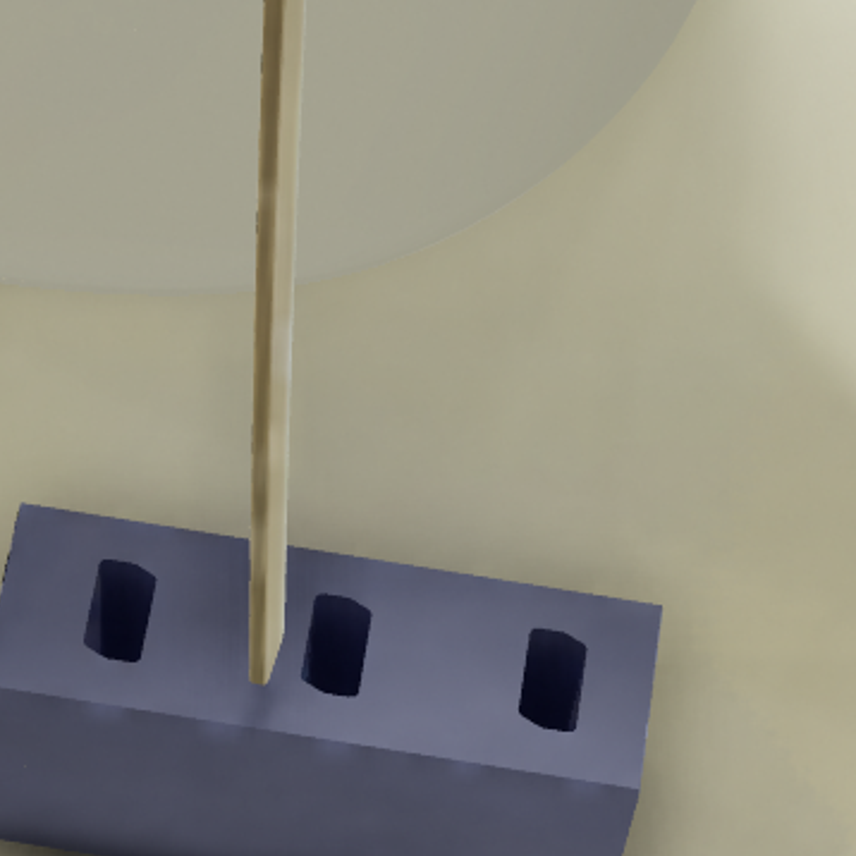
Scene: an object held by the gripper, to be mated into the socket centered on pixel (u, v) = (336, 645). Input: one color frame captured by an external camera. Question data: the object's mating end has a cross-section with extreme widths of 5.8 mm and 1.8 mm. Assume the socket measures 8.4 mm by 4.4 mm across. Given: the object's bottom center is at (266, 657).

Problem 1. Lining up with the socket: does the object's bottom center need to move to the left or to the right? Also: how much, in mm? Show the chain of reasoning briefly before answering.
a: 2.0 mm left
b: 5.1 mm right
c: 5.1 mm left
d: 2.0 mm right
Bottom at (266, 657), socket at (336, 645)
Gap along the axis ≈ 5.8 mm
Pushed straight in, it lands at (263, 695)
Its miss has a component of 68.1 px to the left
Scale that way ≈ 13.48 px/mm
Offset = 68.1 / 13.48 = 5.1 mm
So: b
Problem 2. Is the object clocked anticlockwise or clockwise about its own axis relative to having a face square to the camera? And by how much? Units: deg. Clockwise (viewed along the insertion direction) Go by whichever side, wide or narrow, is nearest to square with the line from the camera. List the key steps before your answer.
Across its bottom, its midline runs from (258, 655) to (275, 659)
Square to the camera, that would run from (257, 656) to (275, 657)
So it's rolled about 13° clockwise
So: clockwise, 13 deg
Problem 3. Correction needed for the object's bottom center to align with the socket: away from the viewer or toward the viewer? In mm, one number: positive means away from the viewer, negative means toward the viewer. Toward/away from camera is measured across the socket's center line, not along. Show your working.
Bottom at (266, 657), socket at (336, 645)
Gap along the axis ≈ 5.8 mm
Pushed straight in, it lands at (263, 695)
Its miss has a component of 56.6 px toward the viewer
Scale that way ≈ 11.81 px/mm
Offset = 56.6 / 11.81 = 4.8 mm
So: +4.8
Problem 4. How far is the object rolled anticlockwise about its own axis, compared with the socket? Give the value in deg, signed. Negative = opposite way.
-7
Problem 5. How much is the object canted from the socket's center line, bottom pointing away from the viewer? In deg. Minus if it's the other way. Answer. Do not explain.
-1
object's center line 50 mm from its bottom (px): (289, 245)
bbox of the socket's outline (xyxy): [301, 593, 371, 697]
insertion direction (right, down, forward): [-0.08, 0.45, 0.89]
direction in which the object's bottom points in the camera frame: [-0.08, 0.47, 0.88]
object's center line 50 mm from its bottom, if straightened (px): (296, 259)
